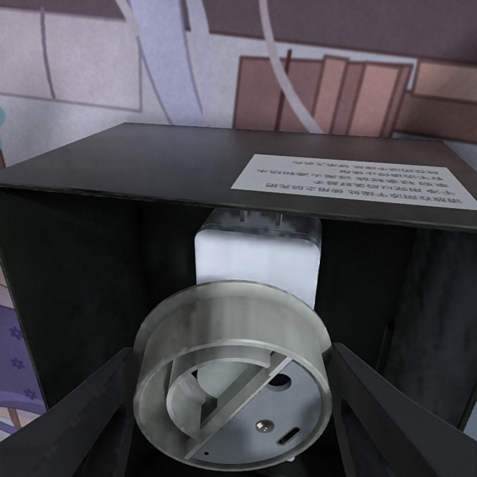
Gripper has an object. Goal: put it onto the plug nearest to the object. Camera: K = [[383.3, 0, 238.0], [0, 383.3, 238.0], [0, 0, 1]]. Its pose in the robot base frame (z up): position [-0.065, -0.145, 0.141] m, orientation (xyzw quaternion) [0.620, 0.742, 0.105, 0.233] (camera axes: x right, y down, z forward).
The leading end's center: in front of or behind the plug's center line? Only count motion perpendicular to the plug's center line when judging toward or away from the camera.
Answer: In front
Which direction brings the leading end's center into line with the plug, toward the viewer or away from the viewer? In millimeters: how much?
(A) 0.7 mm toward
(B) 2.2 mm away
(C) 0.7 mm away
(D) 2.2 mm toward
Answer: B
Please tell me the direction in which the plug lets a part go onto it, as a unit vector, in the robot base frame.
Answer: [0.00, 0.00, -1.00]
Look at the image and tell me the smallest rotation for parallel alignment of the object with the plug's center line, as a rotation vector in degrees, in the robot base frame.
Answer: [13, 0, 0]
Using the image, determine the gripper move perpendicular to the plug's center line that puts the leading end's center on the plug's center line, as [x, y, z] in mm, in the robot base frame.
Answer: [2.2, 0.3, 0.0]
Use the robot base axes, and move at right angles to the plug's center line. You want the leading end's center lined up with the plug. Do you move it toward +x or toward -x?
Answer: +x
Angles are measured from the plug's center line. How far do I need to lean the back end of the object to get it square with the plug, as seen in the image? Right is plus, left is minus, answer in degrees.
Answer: -13°
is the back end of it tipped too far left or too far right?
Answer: right
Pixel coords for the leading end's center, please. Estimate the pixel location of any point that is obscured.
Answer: [233, 357]
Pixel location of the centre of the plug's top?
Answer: [253, 299]
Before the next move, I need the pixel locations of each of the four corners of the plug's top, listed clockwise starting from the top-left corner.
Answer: [192, 226], [322, 240], [307, 364], [198, 345]
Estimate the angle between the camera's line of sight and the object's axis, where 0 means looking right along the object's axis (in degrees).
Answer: 46
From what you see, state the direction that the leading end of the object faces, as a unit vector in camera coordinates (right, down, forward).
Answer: [-0.01, -0.48, 0.88]
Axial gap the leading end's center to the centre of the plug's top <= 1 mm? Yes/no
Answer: No
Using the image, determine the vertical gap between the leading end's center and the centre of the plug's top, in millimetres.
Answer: 32.7
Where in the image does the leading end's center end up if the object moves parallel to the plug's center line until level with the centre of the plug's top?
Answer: [253, 294]
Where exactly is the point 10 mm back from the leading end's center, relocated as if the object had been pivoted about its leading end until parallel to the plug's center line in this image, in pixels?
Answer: [224, 384]
